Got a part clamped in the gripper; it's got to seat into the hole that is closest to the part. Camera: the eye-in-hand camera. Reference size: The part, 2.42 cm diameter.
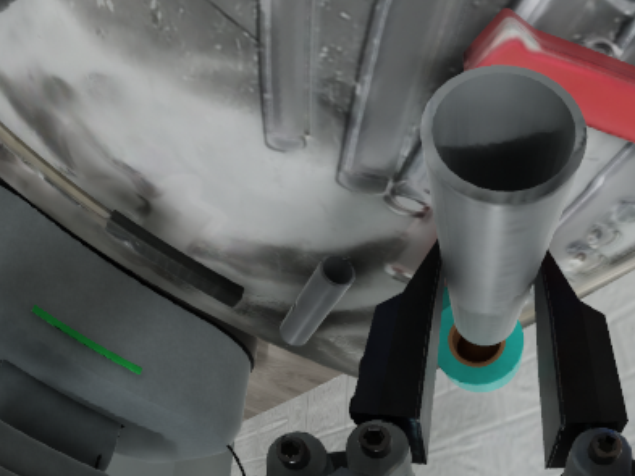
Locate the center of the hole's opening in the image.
[476, 339]

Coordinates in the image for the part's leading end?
[485, 315]

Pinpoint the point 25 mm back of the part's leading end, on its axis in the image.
[486, 299]

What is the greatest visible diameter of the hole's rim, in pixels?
49

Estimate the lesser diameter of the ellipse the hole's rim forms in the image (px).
46

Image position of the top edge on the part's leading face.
[485, 285]

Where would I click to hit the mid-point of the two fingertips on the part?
[490, 244]

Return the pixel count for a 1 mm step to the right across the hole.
1.9

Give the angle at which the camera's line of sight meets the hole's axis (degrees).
13.7

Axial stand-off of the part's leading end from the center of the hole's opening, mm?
Unclear from nearly end-on: probably 49 to 75 mm. A look from the side would help.

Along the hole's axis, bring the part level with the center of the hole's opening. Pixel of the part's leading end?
[491, 350]

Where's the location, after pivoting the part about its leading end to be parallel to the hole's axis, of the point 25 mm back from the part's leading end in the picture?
[481, 294]

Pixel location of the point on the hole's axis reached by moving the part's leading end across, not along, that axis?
[465, 300]

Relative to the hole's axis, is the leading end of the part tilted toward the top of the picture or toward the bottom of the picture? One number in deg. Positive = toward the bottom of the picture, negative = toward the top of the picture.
-3.8

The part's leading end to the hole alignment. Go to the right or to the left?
left

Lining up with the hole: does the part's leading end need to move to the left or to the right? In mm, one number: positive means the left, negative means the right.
+7.6

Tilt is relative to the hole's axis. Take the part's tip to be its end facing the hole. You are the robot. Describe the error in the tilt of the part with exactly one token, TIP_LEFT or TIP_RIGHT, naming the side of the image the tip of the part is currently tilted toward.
TIP_LEFT

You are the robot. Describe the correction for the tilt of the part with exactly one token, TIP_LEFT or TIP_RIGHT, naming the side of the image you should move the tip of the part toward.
TIP_RIGHT

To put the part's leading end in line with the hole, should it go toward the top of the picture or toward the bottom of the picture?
up

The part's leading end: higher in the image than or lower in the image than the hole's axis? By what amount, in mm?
6.1 mm lower
